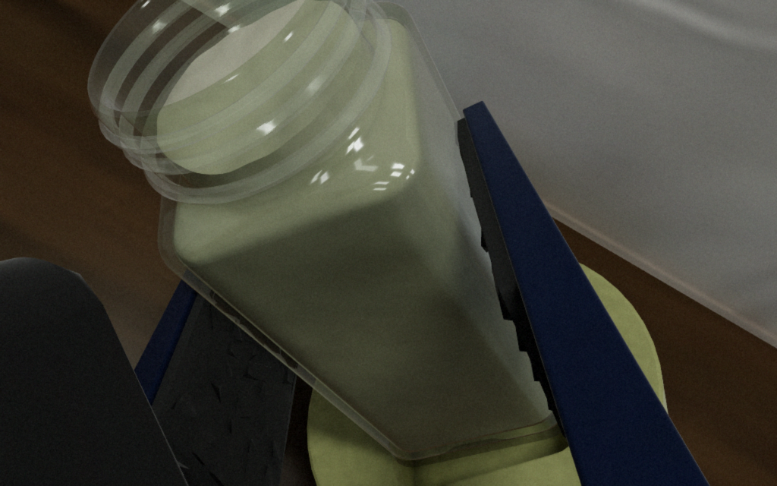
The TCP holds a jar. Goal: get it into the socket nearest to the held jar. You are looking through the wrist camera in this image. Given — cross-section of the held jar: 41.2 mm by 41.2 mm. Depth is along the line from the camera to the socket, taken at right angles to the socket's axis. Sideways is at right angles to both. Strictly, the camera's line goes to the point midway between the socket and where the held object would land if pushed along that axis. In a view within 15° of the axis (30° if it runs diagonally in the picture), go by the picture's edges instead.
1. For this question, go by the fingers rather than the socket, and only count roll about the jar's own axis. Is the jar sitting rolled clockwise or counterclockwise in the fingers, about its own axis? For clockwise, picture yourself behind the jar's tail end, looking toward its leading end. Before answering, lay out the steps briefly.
Across its leading end, its midline runs from (386, 386) to (558, 342)
Square in the fingers, that would run from (387, 395) to (555, 333)
So it's rolled about 7° clockwise
So: Clockwise
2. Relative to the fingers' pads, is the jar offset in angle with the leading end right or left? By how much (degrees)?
0°
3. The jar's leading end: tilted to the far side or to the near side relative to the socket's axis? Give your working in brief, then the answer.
If it were straight, the jar would be seen about 33° from end-on
It's seen about 32° from end-on
Its tail end leans 33 - 32 = 1° to the near side, so its leading end points to the far side
So: Far side
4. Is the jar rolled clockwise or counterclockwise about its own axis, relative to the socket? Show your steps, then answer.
Across its leading end, its midline runs from (386, 386) to (558, 342)
Matched to the socket, that would run from (387, 394) to (555, 334)
So it's rolled about 5° clockwise
So: Clockwise
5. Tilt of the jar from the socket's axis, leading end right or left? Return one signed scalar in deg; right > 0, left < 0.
+4
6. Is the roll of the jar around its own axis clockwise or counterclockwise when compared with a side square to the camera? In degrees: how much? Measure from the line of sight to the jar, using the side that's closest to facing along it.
26° clockwise
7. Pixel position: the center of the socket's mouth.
(469, 386)
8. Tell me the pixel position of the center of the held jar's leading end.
(468, 365)
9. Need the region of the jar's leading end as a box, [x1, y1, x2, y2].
[382, 267, 579, 473]
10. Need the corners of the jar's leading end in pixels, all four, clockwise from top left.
(382, 313), (540, 267), (579, 432), (390, 473)
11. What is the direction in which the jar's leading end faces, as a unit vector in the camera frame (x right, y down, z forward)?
[0.41, 0.56, 0.72]
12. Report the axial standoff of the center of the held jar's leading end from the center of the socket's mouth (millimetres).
6.9
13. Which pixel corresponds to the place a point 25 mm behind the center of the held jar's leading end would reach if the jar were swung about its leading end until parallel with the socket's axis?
(434, 304)
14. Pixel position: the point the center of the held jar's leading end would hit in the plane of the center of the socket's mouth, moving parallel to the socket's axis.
(477, 379)
